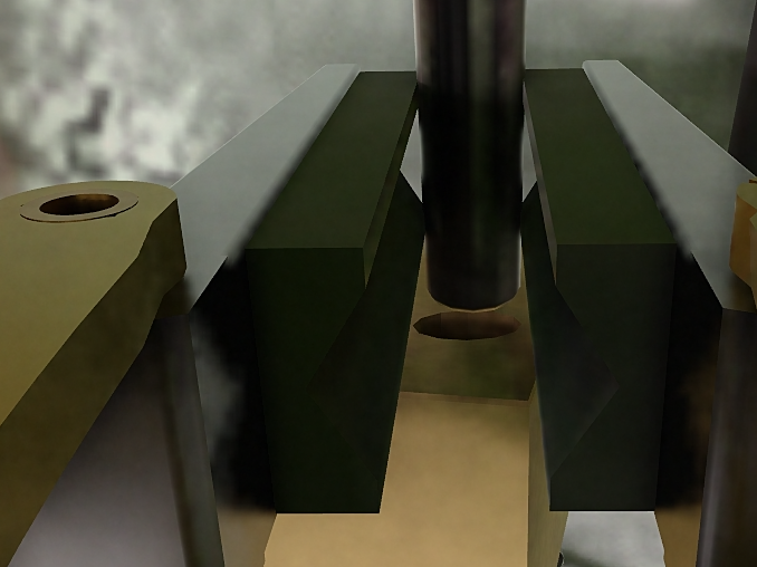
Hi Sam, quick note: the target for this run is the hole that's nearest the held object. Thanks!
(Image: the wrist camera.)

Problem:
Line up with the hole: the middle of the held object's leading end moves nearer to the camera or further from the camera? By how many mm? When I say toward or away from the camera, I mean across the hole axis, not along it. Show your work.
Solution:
Leading end at (473, 296), hole at (467, 324)
Gap along the axis ≈ 3.5 mm
Pushed straight in, it lands at (473, 320)
Its miss has a component of 4.4 px further from the camera
Scale that way ≈ 2.56 px/mm
Offset = 4.4 / 2.56 = 1.7 mm
=> Nearer, 1.7 mm

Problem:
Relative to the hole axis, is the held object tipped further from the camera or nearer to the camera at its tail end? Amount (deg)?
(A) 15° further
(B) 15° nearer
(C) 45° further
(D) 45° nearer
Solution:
B

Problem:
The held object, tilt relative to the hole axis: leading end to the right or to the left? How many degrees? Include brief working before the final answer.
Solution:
Leading end at (473, 296)
30 mm back along its center line: (471, 82)
If it were straight, that would be at (471, 65)
The difference has a component of 0.5 px to the left
At about 8.3 px/mm, that's 0.5 / 8.3 = 0.1 mm
Its tail end leans asin(0.1 / 30) = 0° that way
=> 0°

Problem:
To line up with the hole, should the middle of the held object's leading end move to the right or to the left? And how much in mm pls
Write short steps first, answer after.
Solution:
Leading end at (473, 296), hole at (467, 324)
Gap along the axis ≈ 3.5 mm
Pushed straight in, it lands at (473, 320)
Its miss has a component of 6.5 px to the right
Scale that way ≈ 7.33 px/mm
Offset = 6.5 / 7.33 = 0.9 mm
=> Left, 0.9 mm
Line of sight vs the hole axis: 69°
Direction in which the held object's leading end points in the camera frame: [0.02, 0.78, 0.62]
